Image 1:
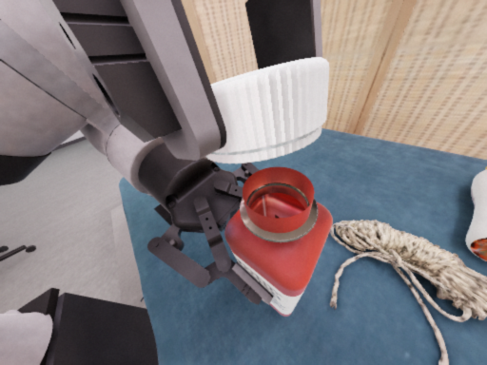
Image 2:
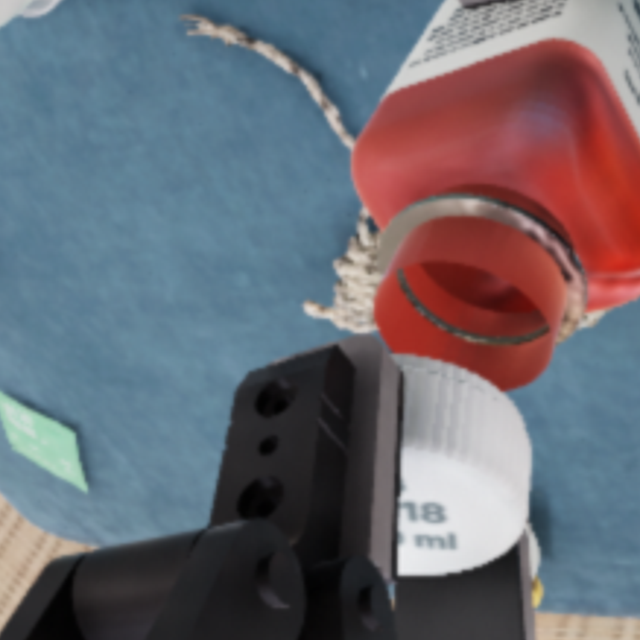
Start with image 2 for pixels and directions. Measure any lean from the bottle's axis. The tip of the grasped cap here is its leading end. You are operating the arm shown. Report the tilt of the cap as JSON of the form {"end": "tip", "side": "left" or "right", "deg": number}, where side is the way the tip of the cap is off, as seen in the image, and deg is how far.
{"end": "tip", "side": "left", "deg": 11}
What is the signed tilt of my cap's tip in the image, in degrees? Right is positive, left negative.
-11°
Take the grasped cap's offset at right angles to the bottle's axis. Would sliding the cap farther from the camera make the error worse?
No
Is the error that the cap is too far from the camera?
No
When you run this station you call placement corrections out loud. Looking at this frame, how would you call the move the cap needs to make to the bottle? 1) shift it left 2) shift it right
2
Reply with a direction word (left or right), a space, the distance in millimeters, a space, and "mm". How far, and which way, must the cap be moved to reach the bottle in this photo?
right 3 mm
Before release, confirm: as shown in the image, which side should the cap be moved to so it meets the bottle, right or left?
Right
